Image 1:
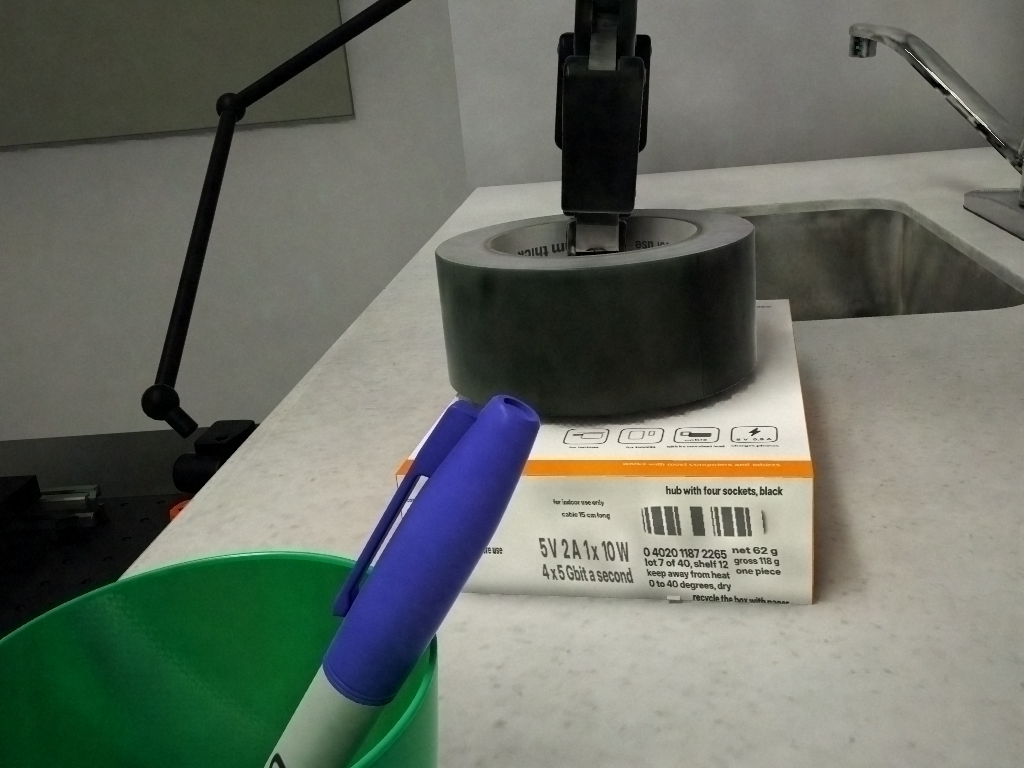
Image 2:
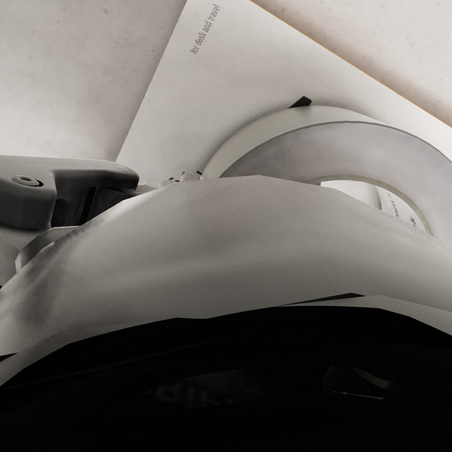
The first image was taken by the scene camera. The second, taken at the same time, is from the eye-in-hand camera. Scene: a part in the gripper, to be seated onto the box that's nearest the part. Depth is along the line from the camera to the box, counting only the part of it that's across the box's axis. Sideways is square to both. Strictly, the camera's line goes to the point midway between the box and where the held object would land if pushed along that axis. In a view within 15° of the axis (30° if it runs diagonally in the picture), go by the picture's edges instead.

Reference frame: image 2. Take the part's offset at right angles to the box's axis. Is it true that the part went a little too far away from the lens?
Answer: Yes

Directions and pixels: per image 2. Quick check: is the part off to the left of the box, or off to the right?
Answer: It's off to the left.

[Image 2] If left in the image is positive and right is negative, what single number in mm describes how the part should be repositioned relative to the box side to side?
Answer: -9 mm
